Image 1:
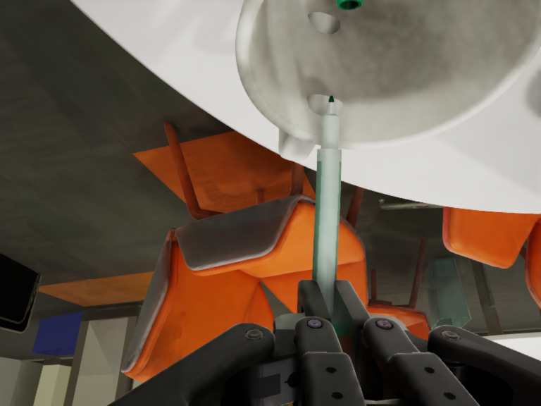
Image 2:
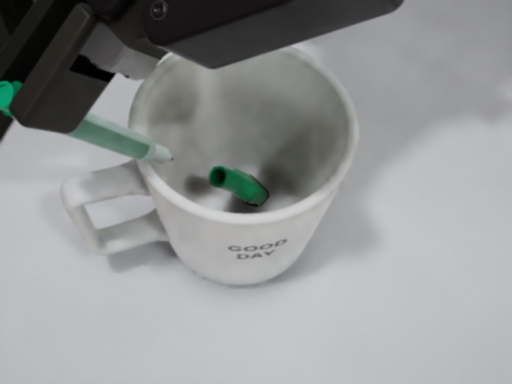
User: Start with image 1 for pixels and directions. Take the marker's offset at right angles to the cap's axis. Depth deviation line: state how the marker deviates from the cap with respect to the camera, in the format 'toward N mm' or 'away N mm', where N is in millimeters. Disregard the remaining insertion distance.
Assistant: away 1.4 mm

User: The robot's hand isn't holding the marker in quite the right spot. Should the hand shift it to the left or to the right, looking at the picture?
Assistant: It should shift it to the right.

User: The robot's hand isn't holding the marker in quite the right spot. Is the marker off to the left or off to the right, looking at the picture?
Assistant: It's off to the left.

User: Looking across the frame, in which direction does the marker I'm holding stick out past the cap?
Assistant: To the left.
